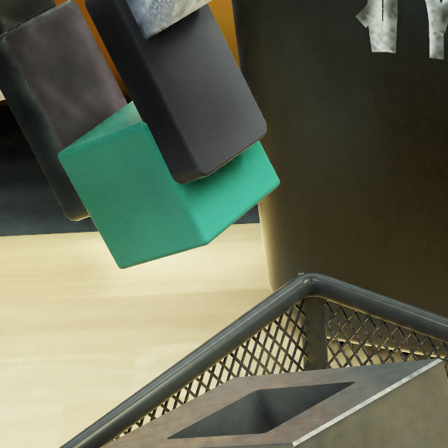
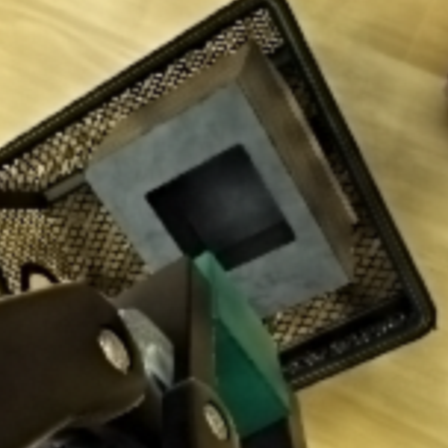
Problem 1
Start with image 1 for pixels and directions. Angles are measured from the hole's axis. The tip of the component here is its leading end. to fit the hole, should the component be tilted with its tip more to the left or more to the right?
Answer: left
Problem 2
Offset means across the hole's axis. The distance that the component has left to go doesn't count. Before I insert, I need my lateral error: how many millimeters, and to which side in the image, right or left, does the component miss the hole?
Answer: 0.7 mm, left
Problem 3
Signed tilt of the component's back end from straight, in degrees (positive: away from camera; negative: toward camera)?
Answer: -5°
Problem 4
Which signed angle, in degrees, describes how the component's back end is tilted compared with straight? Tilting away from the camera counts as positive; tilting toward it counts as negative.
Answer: -5°
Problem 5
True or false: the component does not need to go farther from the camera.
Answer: True
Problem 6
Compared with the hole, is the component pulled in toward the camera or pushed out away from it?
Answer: Pushed out
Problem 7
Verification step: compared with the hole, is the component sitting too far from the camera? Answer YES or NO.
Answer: YES
